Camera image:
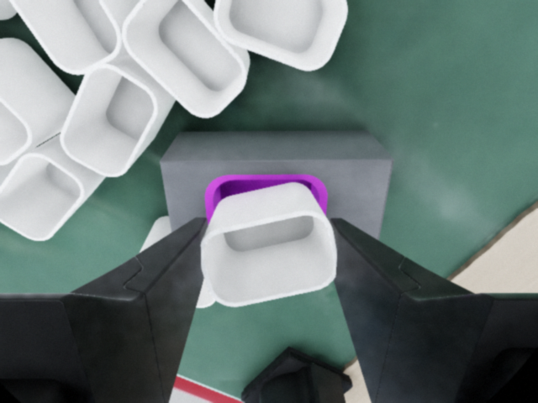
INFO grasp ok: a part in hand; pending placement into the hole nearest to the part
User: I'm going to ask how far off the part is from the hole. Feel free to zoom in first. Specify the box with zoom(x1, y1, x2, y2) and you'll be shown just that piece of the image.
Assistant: zoom(140, 130, 370, 360)
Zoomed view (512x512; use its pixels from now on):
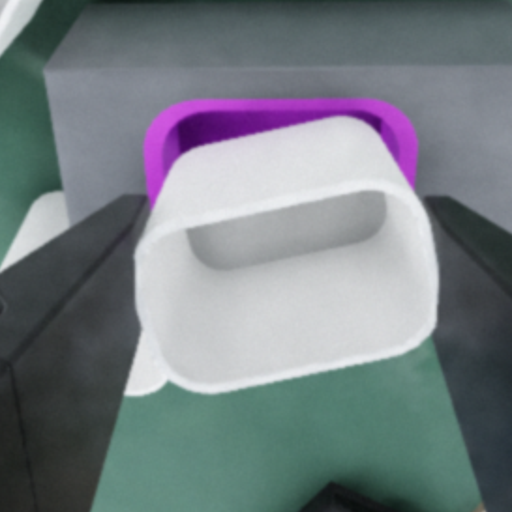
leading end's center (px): (281, 197)
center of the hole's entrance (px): (281, 181)
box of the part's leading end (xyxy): [167, 115, 394, 275]
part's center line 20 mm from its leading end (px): (284, 234)
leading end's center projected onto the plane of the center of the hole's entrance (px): (281, 182)
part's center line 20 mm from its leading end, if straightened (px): (283, 259)

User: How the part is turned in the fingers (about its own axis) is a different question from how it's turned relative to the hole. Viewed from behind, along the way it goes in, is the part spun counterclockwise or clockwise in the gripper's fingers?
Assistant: counterclockwise

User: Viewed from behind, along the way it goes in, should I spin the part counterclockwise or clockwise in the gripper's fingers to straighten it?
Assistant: clockwise

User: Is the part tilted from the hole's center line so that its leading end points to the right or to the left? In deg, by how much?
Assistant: 1° left

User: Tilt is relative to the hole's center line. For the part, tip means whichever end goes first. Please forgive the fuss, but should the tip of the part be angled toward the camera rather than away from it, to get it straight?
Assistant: Yes

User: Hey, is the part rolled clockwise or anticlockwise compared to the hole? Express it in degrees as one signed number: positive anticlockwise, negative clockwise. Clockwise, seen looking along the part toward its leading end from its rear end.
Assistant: 12

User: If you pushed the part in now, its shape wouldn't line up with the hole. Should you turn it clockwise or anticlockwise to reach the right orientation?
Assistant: Turn it clockwise.
